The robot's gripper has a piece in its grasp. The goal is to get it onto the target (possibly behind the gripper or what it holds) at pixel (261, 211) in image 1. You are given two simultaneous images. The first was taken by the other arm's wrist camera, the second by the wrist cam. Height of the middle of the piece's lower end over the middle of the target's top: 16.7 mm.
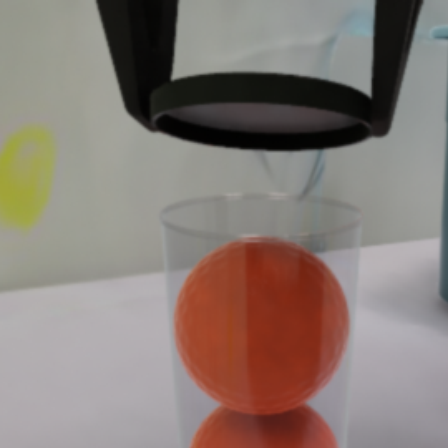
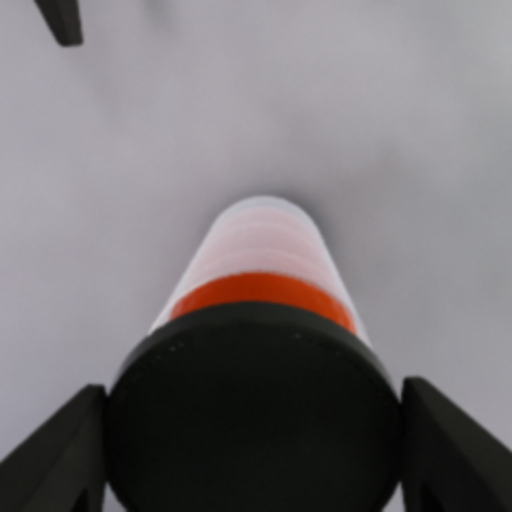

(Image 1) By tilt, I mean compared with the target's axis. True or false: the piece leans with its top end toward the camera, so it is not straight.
False
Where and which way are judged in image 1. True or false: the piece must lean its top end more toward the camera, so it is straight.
True
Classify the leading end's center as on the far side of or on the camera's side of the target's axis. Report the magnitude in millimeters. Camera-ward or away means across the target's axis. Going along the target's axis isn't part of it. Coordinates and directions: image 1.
Camera's side, 0.5 mm
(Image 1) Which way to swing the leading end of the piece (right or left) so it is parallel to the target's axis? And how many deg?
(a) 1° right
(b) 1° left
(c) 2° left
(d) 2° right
d
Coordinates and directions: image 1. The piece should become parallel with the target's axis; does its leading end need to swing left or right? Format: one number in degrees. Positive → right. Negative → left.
2
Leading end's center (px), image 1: [263, 130]
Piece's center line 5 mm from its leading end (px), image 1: [263, 105]
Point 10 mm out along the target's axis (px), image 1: [261, 164]
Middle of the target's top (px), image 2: [257, 392]
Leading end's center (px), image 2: [252, 430]
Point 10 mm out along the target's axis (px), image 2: [256, 415]
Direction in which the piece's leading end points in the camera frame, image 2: [0.02, -0.34, 0.94]
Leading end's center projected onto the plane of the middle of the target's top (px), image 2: [254, 390]
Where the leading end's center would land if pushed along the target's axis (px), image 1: [263, 211]
